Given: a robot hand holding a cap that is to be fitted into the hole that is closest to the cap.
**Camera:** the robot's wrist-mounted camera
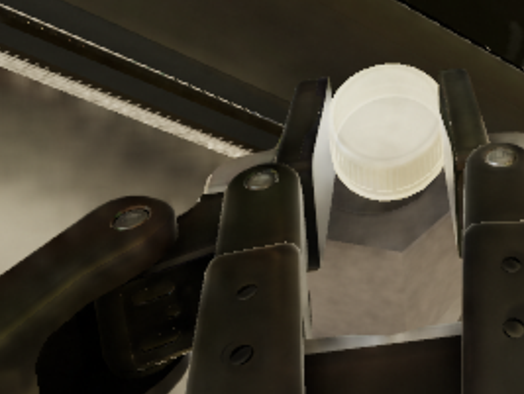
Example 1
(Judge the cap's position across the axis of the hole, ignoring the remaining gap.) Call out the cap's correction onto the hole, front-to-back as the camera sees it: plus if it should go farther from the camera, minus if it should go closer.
+2 mm
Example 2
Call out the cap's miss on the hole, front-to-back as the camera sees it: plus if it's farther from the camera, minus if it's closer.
-2 mm
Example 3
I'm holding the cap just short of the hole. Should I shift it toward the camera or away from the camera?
I should shift it away from the camera.
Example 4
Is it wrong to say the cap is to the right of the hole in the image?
No
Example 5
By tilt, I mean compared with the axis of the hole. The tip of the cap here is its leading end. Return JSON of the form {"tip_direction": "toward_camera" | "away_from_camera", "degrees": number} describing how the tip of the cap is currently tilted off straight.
{"tip_direction": "away_from_camera", "degrees": 18.1}
